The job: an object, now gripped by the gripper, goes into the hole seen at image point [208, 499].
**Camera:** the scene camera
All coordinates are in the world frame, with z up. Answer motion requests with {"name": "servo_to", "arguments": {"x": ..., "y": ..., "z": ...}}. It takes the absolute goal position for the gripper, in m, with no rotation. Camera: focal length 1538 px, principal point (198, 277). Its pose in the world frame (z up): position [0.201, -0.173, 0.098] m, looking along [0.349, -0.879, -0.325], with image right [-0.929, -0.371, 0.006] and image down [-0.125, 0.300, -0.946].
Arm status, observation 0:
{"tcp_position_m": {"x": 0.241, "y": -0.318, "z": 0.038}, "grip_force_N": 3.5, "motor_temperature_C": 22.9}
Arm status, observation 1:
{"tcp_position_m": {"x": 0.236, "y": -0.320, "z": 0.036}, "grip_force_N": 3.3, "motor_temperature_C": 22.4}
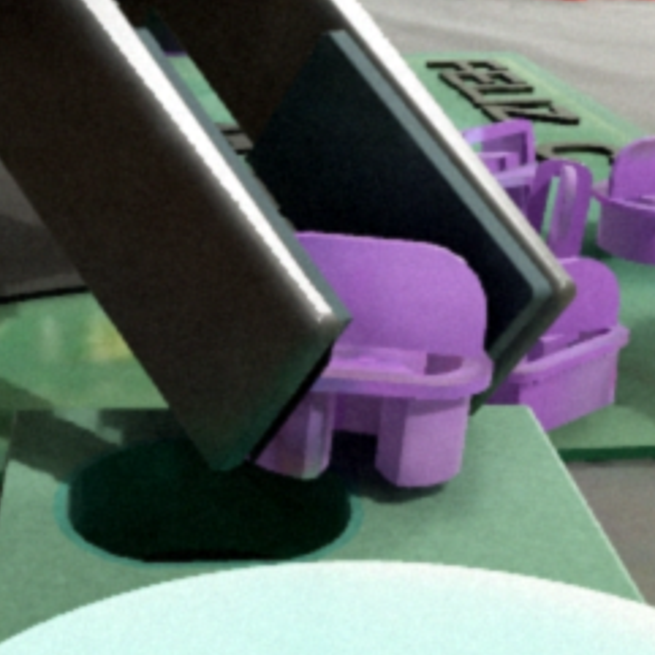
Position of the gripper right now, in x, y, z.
{"x": 0.236, "y": -0.320, "z": 0.036}
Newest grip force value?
3.3 N
